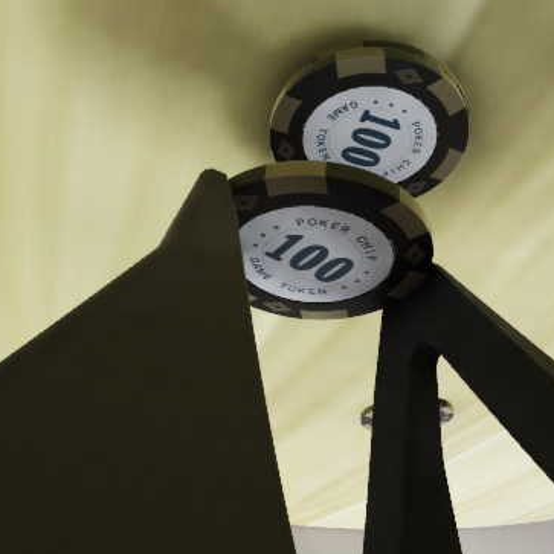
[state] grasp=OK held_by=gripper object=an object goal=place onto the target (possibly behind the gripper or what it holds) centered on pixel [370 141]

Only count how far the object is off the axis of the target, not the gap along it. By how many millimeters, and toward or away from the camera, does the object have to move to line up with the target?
2 mm toward the camera.

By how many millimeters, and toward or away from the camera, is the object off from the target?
2 mm away from the camera.

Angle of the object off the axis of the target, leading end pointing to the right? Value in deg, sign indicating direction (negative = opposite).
2

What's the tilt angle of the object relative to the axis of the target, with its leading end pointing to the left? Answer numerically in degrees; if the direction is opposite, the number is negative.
-2
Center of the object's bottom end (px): [313, 244]
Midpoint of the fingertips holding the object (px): [312, 245]
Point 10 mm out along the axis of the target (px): [373, 176]
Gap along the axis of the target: 24 mm
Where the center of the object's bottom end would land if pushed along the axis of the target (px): [315, 150]
